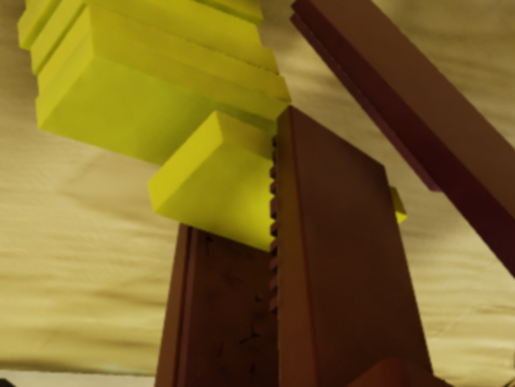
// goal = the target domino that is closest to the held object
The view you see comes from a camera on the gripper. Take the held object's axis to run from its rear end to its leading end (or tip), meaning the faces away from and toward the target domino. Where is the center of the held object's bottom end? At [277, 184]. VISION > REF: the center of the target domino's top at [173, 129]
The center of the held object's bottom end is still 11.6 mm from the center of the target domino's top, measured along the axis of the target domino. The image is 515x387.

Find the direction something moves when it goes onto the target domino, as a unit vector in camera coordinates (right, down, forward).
[-0.20, -0.76, 0.62]

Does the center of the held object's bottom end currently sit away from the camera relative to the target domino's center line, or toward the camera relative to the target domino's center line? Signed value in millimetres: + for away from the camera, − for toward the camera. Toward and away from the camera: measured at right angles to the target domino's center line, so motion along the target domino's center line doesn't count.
8.6

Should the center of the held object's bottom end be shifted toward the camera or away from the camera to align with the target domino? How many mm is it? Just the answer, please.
Toward, 8.6 mm

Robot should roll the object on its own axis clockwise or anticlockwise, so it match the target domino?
anticlockwise

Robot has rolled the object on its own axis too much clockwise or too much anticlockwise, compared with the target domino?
clockwise

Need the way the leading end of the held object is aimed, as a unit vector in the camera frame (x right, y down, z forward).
[-0.20, -0.72, 0.67]

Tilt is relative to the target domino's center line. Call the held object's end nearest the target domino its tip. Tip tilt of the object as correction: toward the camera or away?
As correction, the tip should be tilted 3° toward the camera.

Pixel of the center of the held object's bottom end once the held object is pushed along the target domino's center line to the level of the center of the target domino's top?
[263, 137]
